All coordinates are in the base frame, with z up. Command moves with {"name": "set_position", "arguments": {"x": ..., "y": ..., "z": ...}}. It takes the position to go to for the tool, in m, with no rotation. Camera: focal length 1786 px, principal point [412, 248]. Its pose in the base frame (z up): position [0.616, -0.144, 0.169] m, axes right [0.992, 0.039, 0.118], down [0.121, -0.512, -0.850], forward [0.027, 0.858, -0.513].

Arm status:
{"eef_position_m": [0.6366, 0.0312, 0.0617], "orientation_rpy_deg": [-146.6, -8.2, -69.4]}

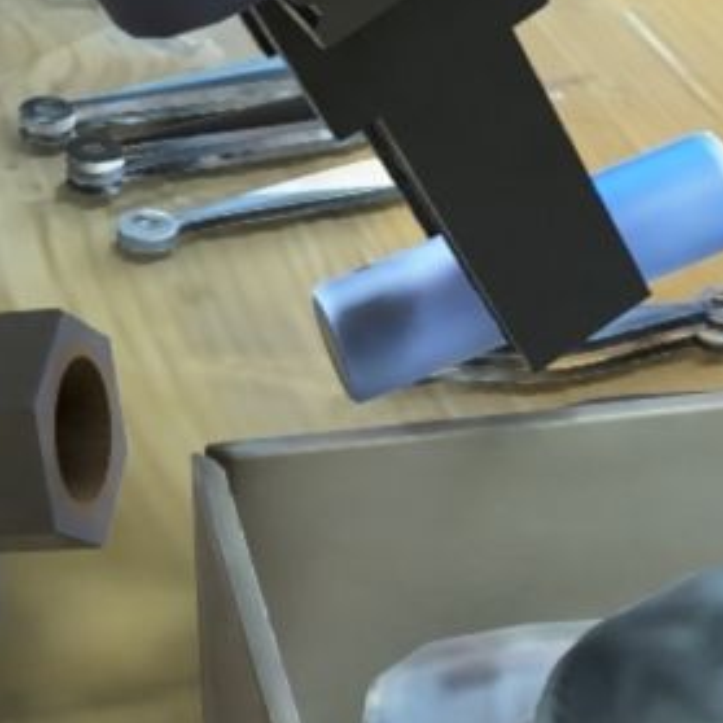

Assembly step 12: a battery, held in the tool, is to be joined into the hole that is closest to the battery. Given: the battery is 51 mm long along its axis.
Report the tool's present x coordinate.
0.6366
